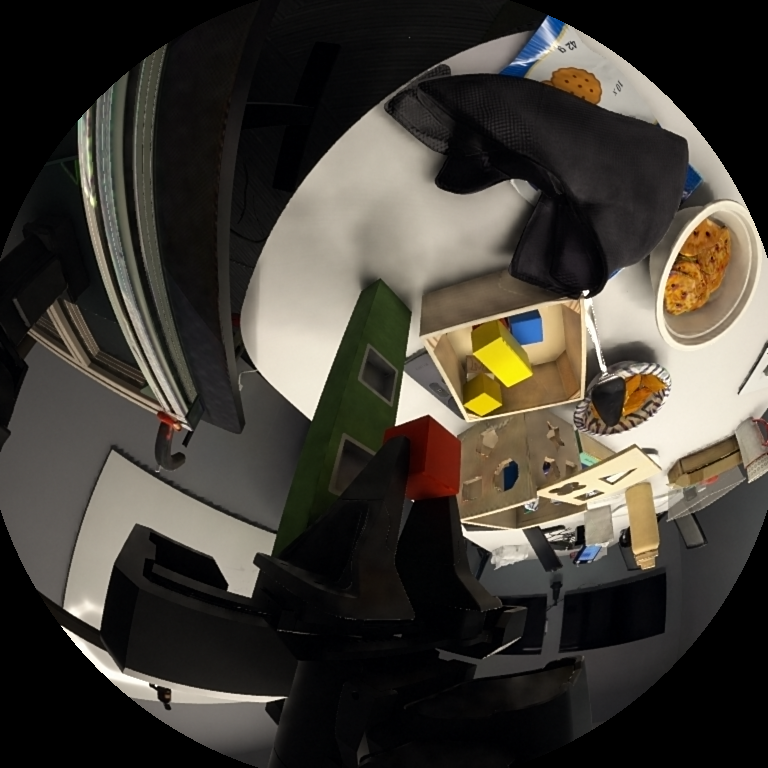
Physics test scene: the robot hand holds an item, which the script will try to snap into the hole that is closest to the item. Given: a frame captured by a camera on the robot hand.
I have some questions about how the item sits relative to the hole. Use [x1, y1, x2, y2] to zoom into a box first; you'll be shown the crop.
[300, 380, 500, 580]
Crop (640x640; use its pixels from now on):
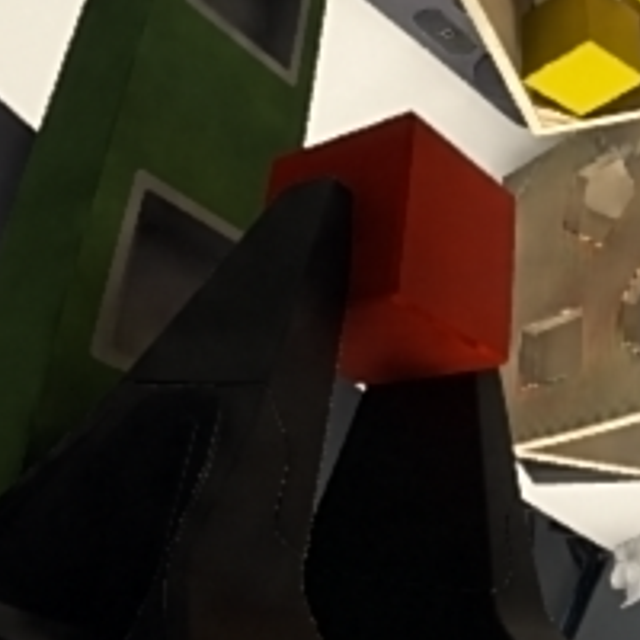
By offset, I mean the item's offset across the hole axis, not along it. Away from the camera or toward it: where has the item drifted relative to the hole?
Away from it
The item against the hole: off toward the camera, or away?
away
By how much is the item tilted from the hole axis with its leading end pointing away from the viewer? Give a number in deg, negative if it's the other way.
2
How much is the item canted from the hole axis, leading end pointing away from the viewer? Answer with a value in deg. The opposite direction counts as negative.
2
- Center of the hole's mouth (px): (188, 296)
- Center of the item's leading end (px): (317, 275)
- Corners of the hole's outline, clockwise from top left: (145, 186), (257, 254), (230, 400), (105, 345)
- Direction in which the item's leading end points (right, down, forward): [-0.71, 0.35, 0.61]
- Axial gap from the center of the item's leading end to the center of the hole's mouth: 27.3 mm
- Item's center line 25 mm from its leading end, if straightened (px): (456, 247)
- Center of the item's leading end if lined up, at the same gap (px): (310, 276)
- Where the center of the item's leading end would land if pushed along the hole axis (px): (195, 296)
